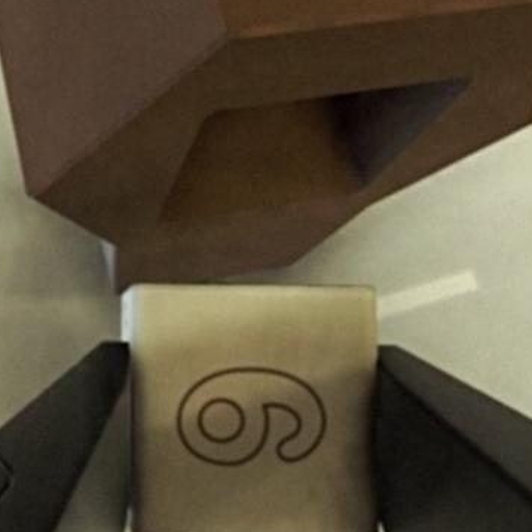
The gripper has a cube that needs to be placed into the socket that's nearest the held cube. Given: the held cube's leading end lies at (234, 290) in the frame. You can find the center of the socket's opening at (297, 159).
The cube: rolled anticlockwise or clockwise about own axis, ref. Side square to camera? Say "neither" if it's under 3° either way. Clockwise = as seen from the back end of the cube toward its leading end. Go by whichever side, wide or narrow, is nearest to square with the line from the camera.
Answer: clockwise
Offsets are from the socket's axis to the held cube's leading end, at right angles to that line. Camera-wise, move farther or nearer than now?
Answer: Nearer
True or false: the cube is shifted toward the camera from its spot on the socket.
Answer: False
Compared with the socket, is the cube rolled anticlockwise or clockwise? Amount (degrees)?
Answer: 6° anticlockwise
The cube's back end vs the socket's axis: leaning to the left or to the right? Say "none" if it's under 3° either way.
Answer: left
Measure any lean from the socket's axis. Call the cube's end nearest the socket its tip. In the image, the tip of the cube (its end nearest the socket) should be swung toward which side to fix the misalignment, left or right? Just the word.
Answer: left
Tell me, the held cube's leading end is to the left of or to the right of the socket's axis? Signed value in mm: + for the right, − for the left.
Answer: -12.6
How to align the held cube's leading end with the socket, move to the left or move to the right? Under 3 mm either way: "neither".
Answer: right
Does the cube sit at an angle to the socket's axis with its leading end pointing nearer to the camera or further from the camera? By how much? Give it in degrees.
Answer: 9° nearer
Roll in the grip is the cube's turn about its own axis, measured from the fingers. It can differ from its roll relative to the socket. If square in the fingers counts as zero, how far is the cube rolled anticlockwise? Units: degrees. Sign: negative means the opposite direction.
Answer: -5
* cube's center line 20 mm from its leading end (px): (234, 436)
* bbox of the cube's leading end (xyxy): [121, 282, 380, 296]
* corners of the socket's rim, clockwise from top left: (206, 112), (480, 74), (361, 192), (153, 225)
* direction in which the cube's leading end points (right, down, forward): [0.01, -1.00, 0.07]
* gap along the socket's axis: 12.3 mm
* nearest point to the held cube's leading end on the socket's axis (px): (324, 247)
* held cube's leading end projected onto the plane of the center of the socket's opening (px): (212, 209)
